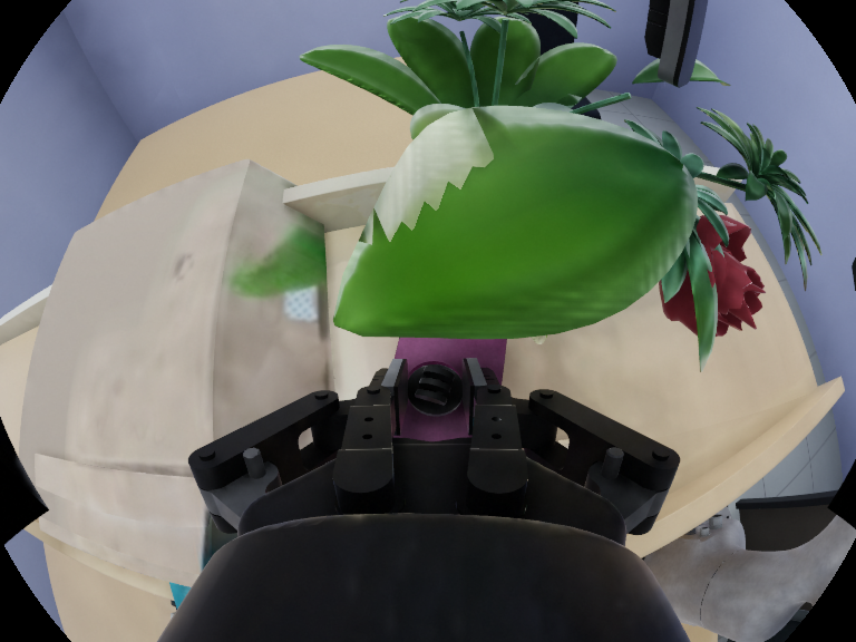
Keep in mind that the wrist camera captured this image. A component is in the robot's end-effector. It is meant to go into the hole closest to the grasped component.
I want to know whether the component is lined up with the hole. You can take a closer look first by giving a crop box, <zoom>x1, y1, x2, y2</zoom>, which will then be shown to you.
<zoom>380, 320, 500, 440</zoom>
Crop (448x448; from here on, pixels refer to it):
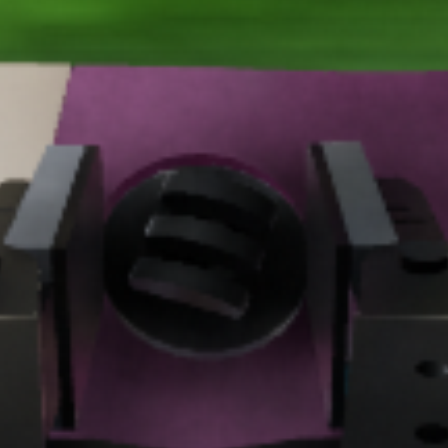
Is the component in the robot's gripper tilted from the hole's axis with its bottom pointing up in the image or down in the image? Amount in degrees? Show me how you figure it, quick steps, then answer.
Bottom at [205, 269]
20 mm back along its center line: [203, 233]
If it were straight, that would be at [204, 235]
The difference has a component of 2.1 px up in the image
At about 7.81 px/mm, that's 2.1 / 7.81 = 0.3 mm
Its top leans asin(0.3 / 20) = 1° that way, so its bottom points down in the image
Answer: down, 1°
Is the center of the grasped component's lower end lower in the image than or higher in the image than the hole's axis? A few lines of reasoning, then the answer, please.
Bottom at [205, 269], hole at [200, 245]
Gap along the axis ≈ 1.0 mm
Pushed straight in, it lands at [205, 271]
Its miss has a component of 25.5 px down in the image
Scale that way ≈ 6.91 px/mm
Offset = 25.5 / 6.91 = 3.7 mm
Answer: lower
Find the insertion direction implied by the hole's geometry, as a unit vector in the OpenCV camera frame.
[0.03, 0.42, 0.91]
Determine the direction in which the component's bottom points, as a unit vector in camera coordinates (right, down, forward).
[0.03, 0.43, 0.90]
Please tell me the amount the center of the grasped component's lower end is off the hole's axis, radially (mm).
3.7 mm
